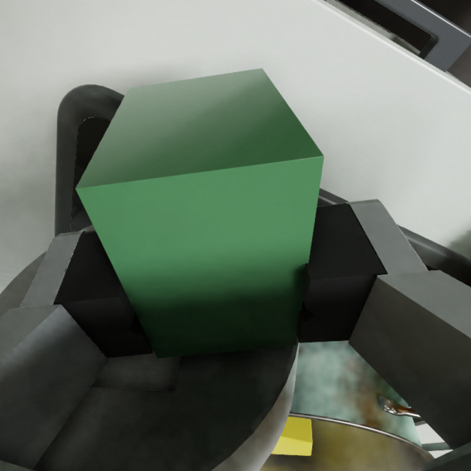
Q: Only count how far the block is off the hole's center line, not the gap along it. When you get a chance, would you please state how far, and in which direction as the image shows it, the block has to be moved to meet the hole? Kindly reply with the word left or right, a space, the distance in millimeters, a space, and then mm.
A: left 22 mm
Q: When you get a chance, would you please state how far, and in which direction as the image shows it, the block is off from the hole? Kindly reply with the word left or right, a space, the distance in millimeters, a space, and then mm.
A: right 22 mm
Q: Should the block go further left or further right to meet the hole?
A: left
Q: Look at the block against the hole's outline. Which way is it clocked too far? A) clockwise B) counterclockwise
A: B
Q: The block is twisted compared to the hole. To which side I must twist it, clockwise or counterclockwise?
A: Clockwise
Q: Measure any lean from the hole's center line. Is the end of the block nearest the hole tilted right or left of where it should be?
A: left
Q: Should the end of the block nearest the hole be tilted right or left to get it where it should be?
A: right
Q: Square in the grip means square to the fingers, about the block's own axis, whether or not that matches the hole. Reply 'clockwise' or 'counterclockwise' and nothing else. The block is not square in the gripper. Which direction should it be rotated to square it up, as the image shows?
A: clockwise
